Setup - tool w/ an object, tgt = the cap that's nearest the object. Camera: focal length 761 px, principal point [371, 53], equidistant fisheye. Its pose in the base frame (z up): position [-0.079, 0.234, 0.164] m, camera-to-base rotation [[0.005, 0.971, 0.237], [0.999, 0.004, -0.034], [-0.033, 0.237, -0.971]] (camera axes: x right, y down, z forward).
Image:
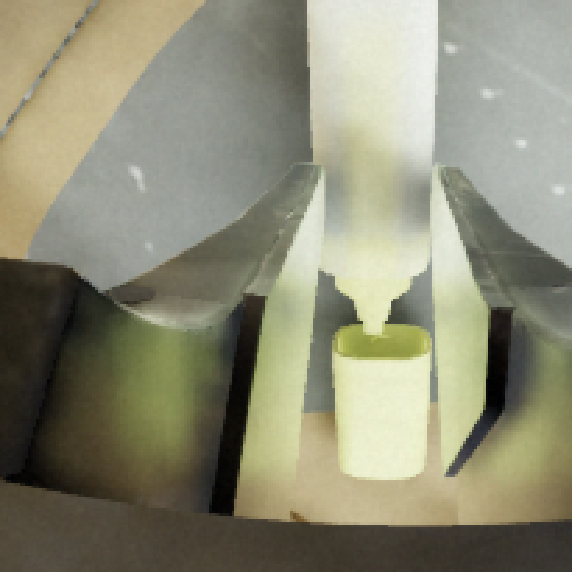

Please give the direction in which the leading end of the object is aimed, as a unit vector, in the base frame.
[0.99, -0.01, -0.17]
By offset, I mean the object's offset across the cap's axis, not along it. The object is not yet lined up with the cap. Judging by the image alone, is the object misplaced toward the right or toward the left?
Toward the left
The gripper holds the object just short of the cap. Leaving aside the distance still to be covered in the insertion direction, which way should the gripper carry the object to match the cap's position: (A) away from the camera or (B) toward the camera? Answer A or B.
A
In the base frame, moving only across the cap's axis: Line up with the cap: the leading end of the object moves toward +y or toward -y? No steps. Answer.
+y
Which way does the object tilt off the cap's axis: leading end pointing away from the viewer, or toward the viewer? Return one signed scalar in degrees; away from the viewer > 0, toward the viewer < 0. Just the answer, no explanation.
10
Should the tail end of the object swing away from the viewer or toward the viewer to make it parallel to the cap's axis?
away
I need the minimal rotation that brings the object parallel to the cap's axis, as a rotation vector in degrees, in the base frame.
[0, -10, 1]
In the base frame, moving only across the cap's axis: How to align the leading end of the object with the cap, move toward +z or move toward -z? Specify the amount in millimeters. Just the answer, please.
-z, 6.0 mm
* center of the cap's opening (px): [381, 341]
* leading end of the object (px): [372, 332]
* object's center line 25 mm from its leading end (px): [373, 248]
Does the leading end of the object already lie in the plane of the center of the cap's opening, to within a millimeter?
no
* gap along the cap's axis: 7.1 mm
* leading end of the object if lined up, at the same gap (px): [381, 317]
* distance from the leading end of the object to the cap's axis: 6.3 mm
